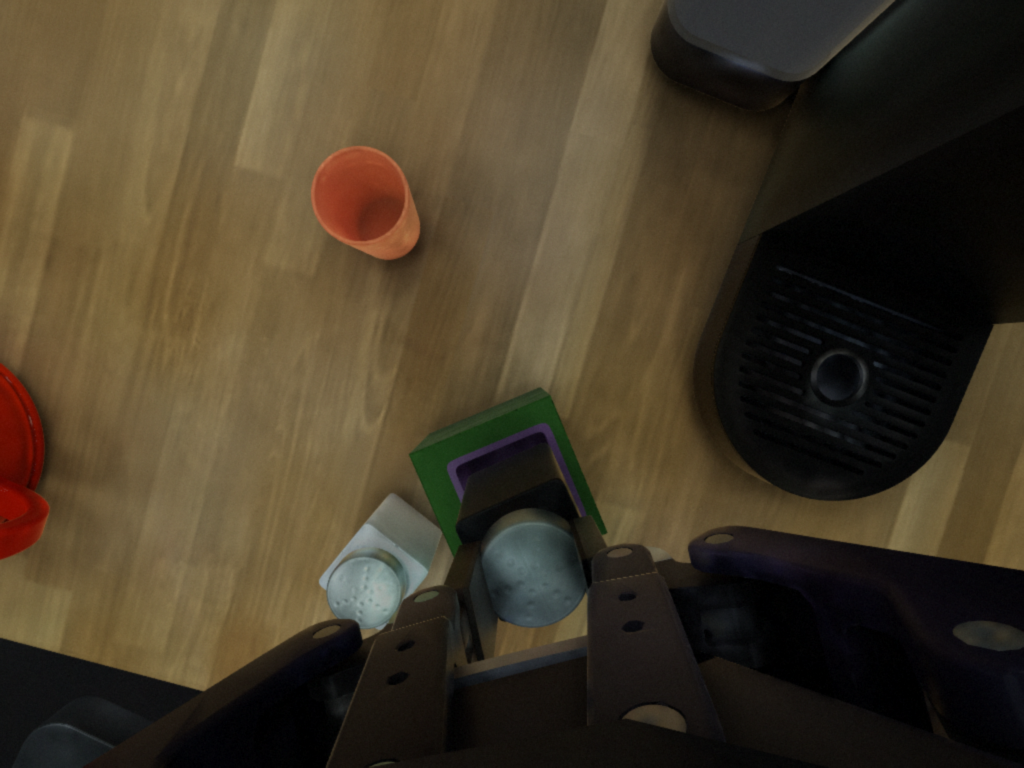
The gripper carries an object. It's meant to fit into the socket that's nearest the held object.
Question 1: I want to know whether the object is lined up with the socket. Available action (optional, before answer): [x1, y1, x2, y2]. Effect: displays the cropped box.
[400, 360, 630, 590]
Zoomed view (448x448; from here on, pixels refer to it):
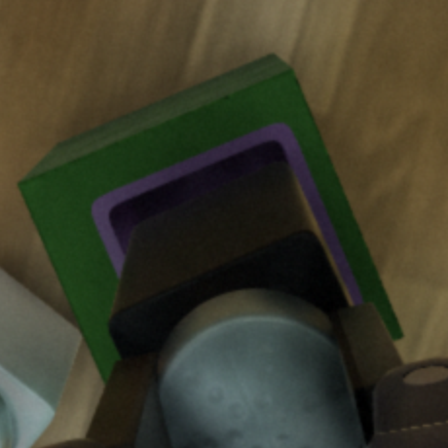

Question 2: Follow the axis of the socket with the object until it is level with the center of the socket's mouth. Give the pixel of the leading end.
[240, 256]

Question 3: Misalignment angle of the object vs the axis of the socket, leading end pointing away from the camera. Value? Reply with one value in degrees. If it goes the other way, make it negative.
-3

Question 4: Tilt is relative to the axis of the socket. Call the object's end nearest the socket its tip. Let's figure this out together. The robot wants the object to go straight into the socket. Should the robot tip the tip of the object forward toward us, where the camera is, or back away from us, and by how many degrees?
Back away from us, 3 degrees.

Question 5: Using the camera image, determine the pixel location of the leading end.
[242, 266]

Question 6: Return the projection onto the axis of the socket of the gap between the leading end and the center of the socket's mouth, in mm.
8

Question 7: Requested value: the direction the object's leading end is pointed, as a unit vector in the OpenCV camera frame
[-0.01, -0.10, 0.99]

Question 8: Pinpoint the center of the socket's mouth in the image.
[228, 257]

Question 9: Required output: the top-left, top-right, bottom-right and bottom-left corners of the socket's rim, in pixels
[104, 209], [279, 135], [351, 306], [177, 379]

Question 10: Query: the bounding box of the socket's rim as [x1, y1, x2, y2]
[104, 135, 351, 379]

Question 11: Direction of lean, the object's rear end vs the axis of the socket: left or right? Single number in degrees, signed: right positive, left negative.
-1

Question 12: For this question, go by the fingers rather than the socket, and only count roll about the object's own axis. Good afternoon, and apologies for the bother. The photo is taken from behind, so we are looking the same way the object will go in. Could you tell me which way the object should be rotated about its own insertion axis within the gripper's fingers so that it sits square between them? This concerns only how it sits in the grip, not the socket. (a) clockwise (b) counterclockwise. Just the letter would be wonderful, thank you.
a

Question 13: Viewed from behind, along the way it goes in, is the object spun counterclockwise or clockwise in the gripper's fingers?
counterclockwise

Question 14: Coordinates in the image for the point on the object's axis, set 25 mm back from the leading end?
[247, 312]

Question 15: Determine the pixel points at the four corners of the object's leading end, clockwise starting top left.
[127, 226], [286, 155], [355, 307], [198, 376]

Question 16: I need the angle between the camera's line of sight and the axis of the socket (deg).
15

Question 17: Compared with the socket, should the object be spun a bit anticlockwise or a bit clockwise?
clockwise
